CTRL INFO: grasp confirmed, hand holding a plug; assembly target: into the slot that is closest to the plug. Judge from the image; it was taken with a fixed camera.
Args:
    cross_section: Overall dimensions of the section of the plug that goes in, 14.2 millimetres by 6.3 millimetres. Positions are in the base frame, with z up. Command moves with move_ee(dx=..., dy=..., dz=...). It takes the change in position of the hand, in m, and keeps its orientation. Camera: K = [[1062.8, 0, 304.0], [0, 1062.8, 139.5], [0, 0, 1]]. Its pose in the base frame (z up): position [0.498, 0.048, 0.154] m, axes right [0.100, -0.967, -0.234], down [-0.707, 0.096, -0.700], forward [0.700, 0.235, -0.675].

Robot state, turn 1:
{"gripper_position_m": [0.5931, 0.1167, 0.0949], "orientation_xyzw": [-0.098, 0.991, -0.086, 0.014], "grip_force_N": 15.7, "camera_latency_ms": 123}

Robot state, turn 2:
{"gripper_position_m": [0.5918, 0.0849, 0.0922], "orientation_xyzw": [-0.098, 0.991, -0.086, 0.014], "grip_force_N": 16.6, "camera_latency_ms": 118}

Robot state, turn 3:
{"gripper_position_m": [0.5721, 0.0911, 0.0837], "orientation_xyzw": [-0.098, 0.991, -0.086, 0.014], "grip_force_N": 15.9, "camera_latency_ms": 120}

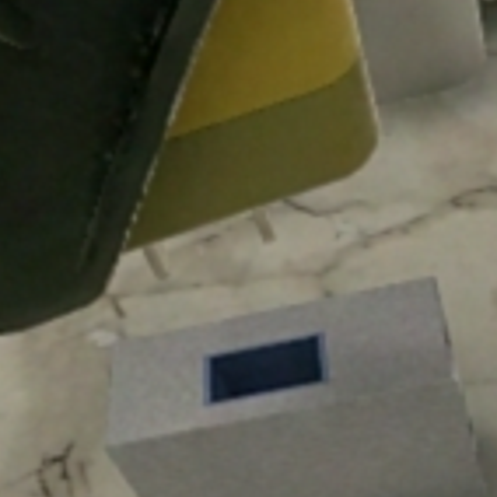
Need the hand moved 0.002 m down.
move_ee(dx=0.0000, dy=0.0000, dz=-0.0020)
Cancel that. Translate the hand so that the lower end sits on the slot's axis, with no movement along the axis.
move_ee(dx=0.0013, dy=0.0015, dz=0.0000)
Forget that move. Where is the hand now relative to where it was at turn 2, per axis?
[-0.0197, 0.0062, -0.0085]
